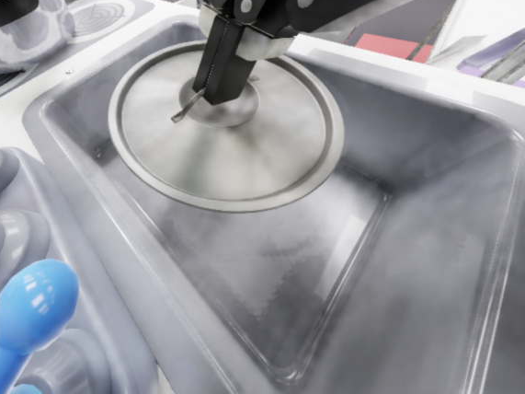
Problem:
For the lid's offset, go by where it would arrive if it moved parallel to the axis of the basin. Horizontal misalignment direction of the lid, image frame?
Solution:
right
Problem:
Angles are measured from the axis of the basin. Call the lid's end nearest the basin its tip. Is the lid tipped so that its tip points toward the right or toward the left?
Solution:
Its tip points toward the left.
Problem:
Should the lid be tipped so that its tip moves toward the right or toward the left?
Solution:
Its tip should move toward the right.
